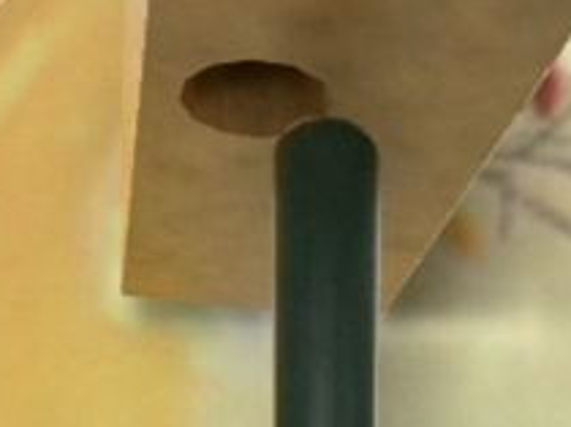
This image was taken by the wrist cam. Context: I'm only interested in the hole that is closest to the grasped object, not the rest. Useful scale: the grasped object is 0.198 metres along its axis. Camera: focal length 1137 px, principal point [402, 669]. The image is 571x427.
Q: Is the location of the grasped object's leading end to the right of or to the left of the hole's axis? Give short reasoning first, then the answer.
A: Leading end at [326, 129], hole at [256, 101]
Gap along the axis ≈ 4.6 mm
Pushed straight in, it lands at [326, 94]
Its miss has a component of 70.0 px to the right
Scale that way ≈ 8.05 px/mm
Offset = 70.0 / 8.05 = 8.7 mm
So: right
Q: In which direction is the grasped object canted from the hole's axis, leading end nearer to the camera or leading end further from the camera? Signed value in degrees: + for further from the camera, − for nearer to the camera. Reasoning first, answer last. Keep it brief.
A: If it were straight, the grasped object would be seen about 60° from end-on
It's seen about 57° from end-on
Its rear end leans 60 - 57 = 3° nearer to the camera, so its leading end points further from the camera
So: 3
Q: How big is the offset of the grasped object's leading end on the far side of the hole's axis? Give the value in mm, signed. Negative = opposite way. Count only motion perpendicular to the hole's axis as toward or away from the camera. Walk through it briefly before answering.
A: Leading end at [326, 129], hole at [256, 101]
Gap along the axis ≈ 4.6 mm
Pushed straight in, it lands at [326, 94]
Its miss has a component of 9.8 px nearer to the camera
Scale that way ≈ 4.63 px/mm
Offset = 9.8 / 4.63 = 2.1 mm
So: -2.1
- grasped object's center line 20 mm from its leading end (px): [325, 281]
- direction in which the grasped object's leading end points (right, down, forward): [0.00, -0.99, 0.14]
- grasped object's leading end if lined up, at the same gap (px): [256, 136]
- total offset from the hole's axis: 8.9 mm
